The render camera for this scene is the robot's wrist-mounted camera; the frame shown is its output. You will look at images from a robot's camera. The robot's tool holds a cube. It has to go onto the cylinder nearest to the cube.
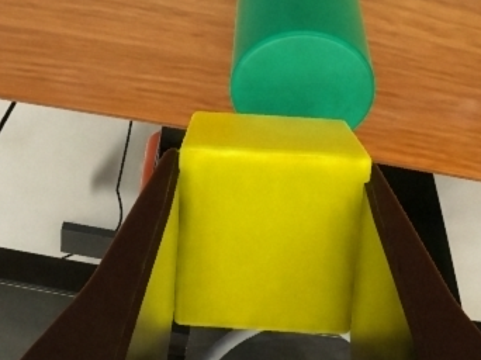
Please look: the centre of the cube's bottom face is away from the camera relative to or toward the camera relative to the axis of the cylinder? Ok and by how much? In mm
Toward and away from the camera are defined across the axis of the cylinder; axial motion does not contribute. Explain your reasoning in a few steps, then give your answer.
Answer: Leading end at [264, 191], cylinder at [303, 94]
Gap along the axis ≈ 18.1 mm
Pushed straight on, it lands at [266, 130]
Its miss has a component of 36.6 px away from the camera
Scale that way ≈ 3.83 px/mm
Offset = 36.6 / 3.83 = 9.6 mm
Answer: 9.6 mm away
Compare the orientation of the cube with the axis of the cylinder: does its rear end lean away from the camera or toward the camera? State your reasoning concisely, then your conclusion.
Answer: If it were straight, the cube would be seen about 45° from end-on
It's seen about 17° from end-on
Its rear end leans 45 - 17 = 28° toward the camera, so its leading end points away from the camera
Answer: Toward
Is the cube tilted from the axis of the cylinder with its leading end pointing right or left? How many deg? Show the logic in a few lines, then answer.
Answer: Leading end at [264, 191]
20 mm back along its center line: [265, 228]
If it were straight, that would be at [262, 273]
The difference has a component of 4.6 px right
At about 5.96 px/mm, that's 4.6 / 5.96 = 0.8 mm
Its rear end leans asin(0.8 / 20) = 2° that way, so its leading end points left
Answer: 2 degrees left
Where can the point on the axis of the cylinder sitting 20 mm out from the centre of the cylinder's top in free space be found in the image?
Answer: [305, 161]
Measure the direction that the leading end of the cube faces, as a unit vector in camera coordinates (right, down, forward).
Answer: [0.03, -0.29, 0.96]
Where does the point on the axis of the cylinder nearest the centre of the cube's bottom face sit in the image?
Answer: [305, 154]
